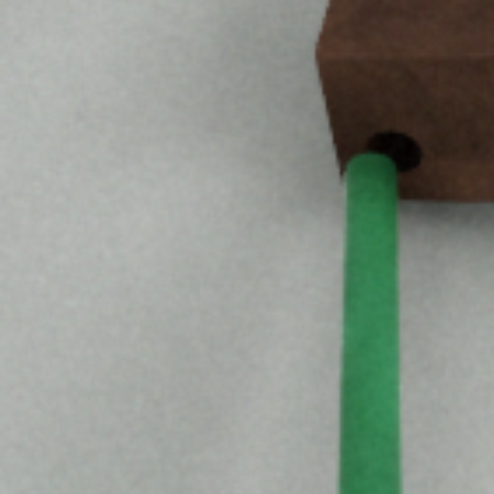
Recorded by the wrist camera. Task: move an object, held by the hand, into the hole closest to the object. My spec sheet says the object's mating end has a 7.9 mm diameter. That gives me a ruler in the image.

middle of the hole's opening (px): (393, 152)
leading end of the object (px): (370, 173)
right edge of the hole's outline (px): (422, 158)
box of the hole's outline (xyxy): [364, 131, 422, 172]
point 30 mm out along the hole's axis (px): (360, 306)
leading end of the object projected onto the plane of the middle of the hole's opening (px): (372, 165)
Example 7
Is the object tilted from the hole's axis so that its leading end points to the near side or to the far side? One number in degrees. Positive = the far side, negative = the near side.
+8.3
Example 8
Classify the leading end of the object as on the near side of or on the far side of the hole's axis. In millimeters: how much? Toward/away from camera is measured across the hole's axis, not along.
far side, 3.6 mm
